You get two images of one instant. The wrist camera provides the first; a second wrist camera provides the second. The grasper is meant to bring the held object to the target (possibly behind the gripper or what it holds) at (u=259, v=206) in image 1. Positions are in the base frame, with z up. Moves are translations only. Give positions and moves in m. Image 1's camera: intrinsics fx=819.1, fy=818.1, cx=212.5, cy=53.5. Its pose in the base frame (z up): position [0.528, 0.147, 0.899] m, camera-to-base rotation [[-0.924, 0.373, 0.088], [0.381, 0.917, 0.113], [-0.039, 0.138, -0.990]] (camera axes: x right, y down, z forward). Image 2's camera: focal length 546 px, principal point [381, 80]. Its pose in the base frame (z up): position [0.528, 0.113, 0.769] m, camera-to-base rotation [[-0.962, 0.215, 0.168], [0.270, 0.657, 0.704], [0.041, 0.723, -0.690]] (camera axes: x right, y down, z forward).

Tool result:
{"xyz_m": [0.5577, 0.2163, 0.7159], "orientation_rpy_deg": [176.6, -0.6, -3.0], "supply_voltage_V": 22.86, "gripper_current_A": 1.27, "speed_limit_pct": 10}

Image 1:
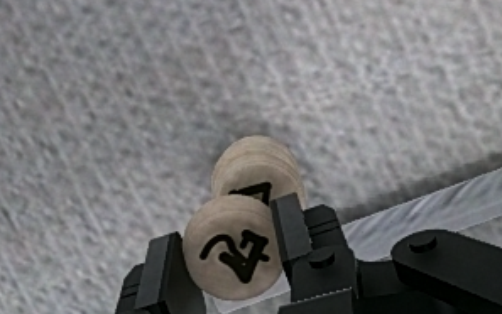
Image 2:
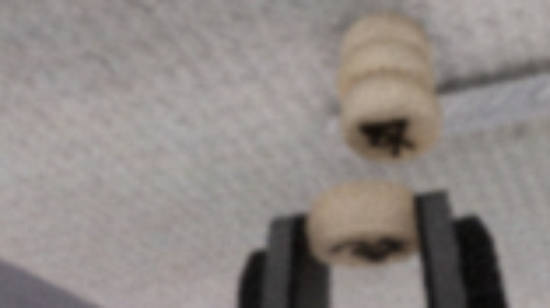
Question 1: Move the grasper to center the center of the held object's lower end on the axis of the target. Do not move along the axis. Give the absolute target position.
[0.5508, 0.2167, 0.7159]
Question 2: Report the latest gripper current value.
1.27 A
